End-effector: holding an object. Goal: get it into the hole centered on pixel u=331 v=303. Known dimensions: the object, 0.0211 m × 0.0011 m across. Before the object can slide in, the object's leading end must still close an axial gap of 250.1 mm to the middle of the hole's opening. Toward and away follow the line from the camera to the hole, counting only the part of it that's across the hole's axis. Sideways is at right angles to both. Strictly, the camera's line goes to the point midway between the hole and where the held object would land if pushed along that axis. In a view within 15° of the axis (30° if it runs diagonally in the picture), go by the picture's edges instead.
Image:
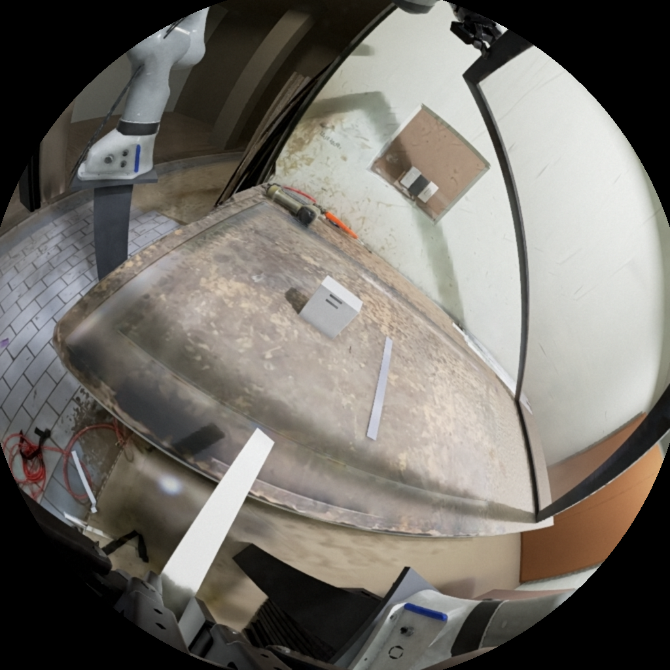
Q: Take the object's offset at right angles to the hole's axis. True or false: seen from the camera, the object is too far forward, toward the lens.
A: True
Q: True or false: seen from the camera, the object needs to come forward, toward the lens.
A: False
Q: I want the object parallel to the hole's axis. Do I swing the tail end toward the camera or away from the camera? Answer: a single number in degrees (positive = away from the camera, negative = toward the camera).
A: +30
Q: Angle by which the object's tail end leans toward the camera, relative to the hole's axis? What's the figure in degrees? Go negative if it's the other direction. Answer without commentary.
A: +30
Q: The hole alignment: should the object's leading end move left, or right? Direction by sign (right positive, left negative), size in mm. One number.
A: -5.7
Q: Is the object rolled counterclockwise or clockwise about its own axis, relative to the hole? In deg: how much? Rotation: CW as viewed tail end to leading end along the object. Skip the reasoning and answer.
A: 5 deg clockwise
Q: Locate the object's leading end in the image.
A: [265, 435]
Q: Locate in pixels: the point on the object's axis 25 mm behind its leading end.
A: [256, 450]
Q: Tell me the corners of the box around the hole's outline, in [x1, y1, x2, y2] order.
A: [325, 298, 338, 309]
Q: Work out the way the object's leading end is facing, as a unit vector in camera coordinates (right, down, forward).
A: [0.07, -0.17, 0.98]
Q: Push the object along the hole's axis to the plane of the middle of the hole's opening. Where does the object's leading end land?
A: [338, 299]
